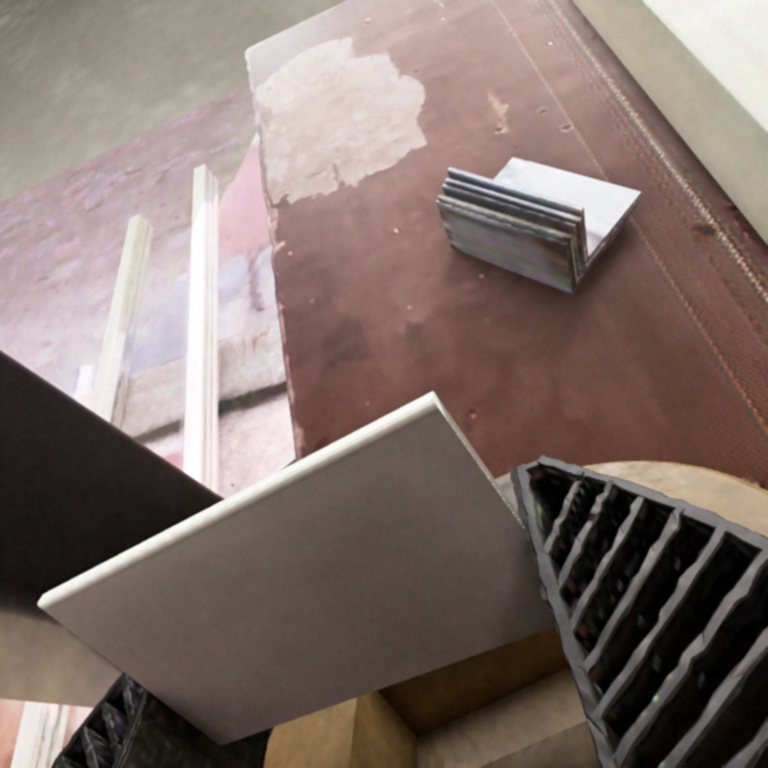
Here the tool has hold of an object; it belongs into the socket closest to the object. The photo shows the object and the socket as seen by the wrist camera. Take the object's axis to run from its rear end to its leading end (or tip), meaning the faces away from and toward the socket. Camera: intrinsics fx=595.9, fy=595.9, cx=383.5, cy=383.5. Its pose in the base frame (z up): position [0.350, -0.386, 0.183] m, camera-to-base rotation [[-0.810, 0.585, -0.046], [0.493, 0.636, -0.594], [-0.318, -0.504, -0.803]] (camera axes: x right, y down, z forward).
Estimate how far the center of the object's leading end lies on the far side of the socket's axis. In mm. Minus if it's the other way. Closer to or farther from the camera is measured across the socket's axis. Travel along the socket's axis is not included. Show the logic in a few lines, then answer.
Leading end at x=387, y=601, socket at x=498, y=667
Gap along the axis ≈ 22.9 mm
Pushed straight in, it lands at x=465, y=699
Its miss has a component of 1.4 px nearer to the camera
Scale that way ≈ 4.34 px/mm
Offset = 1.4 / 4.34 = 0.3 mm
Answer: -0.3
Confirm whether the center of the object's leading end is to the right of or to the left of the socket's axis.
Left
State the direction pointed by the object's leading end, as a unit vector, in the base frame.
[-0.03, 0.50, -0.86]
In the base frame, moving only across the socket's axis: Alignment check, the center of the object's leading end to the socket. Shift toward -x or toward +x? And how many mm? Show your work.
Move to the right ≈ 7.5 mm, along [-0.99, -0.10, -0.08]
Move further from the camera ≈ 0.3 mm, along [0.13, -0.76, -0.63]
x: 7.5 × -0.99 + 0.3 × 0.13 = -7.4 mm
Answer: -x, 7.4 mm
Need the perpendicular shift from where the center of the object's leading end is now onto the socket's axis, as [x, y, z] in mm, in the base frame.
[-7.4, -1.0, -0.8]
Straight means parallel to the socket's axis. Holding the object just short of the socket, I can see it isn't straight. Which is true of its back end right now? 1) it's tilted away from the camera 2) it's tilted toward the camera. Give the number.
2
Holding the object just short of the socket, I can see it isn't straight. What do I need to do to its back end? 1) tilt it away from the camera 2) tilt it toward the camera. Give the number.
1
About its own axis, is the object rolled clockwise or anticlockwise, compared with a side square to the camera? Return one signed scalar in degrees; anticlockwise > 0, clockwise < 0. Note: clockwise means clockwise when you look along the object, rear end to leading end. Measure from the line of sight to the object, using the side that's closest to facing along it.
-34
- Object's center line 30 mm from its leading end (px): x=268, y=469
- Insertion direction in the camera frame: [0.56, 0.79, 0.24]
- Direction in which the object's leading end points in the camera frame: [0.54, 0.74, 0.40]
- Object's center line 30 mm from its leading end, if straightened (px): x=271, y=453
